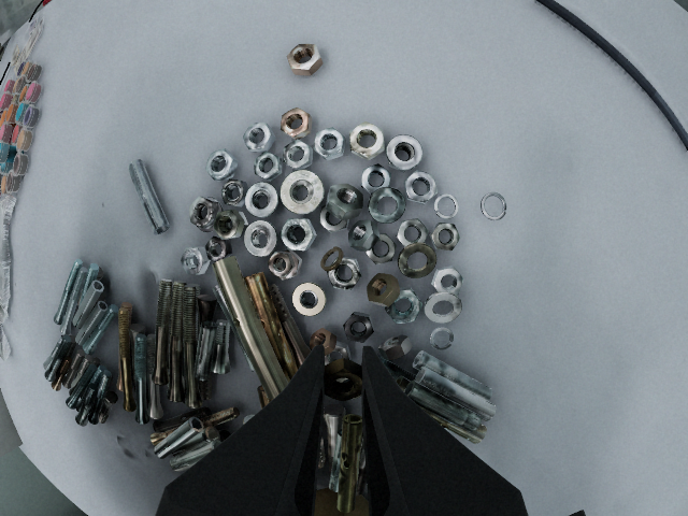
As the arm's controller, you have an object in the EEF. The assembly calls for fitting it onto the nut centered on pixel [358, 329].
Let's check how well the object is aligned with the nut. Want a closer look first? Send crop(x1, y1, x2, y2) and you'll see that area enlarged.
crop(250, 270, 390, 410)
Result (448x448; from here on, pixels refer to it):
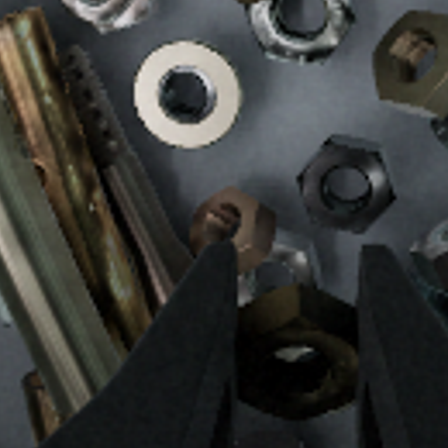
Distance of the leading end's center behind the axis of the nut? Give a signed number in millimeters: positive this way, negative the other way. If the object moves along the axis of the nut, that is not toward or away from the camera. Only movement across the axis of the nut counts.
10.3
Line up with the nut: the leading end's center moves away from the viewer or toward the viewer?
toward
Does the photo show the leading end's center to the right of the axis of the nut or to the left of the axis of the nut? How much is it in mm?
0.8 mm left
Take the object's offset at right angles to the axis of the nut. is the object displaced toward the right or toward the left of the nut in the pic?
toward the left
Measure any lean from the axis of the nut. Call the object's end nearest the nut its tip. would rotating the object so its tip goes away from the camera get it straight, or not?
yes
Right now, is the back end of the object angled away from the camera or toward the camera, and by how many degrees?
Away from the camera, 13 degrees
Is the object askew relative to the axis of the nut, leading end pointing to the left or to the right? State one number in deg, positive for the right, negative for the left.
-12
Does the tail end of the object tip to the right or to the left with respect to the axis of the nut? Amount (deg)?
12° right
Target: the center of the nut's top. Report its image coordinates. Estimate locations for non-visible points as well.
(345, 190)
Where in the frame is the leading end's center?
(296, 334)
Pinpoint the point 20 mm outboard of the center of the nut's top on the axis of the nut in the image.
(331, 239)
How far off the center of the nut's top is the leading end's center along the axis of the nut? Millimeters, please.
26.8 mm
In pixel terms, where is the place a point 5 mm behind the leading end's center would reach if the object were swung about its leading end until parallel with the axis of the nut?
(290, 352)
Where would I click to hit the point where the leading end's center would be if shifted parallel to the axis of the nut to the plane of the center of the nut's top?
(321, 253)
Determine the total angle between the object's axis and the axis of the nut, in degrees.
18
